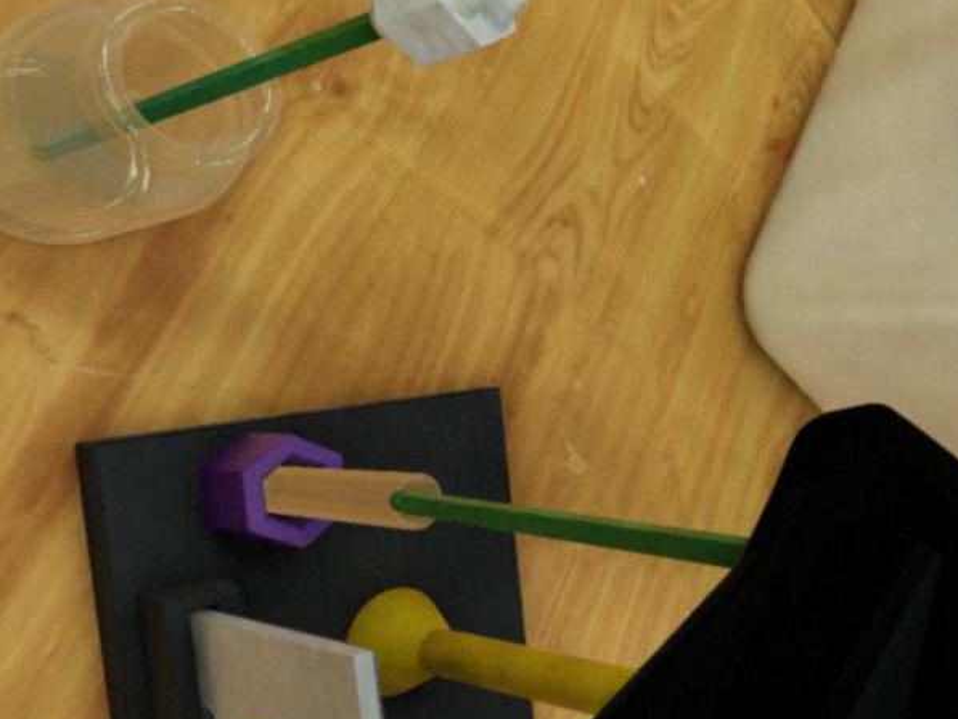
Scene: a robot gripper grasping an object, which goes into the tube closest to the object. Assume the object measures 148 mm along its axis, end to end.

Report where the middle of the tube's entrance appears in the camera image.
[418, 501]
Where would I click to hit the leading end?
[395, 500]
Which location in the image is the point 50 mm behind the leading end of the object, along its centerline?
[536, 521]
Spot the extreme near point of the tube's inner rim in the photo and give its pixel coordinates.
[396, 499]
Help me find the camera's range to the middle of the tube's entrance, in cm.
24.5 cm
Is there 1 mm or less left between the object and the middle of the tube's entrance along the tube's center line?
No
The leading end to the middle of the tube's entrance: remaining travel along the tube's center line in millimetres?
7.0 mm
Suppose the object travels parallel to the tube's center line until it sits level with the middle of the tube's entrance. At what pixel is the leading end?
[377, 498]
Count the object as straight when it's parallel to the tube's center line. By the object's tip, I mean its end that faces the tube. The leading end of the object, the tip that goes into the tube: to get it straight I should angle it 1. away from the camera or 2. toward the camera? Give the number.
2
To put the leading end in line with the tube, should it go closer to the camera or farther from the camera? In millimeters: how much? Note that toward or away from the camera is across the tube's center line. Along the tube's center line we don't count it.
Farther, 10.0 mm
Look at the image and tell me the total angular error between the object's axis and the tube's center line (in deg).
3.7 deg
